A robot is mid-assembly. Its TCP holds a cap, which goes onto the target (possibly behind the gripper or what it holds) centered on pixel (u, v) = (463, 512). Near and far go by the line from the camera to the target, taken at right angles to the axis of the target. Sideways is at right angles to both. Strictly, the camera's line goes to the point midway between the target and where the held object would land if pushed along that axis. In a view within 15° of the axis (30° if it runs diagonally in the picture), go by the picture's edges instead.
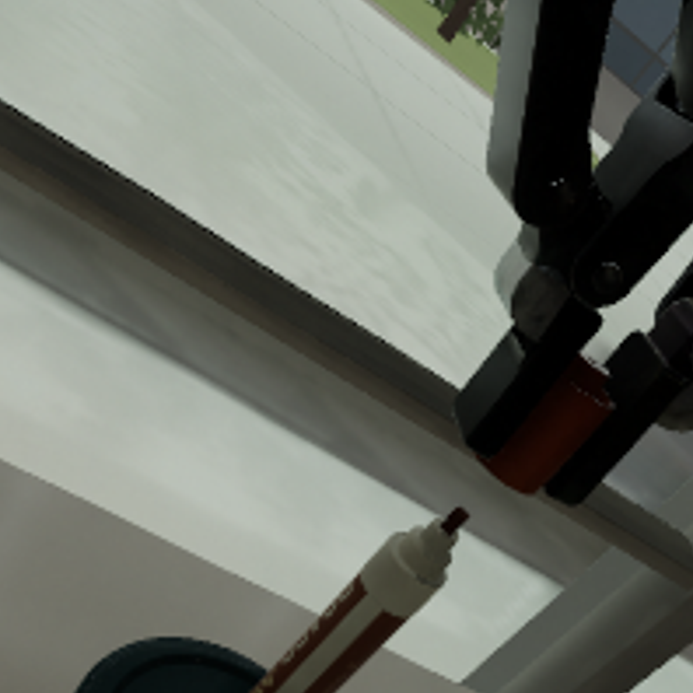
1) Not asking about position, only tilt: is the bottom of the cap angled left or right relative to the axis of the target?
Right
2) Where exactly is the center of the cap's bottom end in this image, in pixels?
(503, 468)
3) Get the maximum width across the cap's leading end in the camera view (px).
81 px
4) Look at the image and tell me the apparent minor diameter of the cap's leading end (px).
24 px
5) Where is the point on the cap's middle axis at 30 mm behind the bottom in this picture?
(593, 362)
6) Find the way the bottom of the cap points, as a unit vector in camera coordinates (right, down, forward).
[-0.56, 0.69, 0.46]
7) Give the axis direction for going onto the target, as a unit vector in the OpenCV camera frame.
[-0.57, 0.63, 0.53]
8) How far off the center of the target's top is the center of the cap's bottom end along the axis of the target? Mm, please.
14.5 mm
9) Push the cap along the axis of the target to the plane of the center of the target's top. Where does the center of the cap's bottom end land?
(462, 511)
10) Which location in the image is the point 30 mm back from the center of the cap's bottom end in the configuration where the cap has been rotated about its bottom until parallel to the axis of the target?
(597, 369)
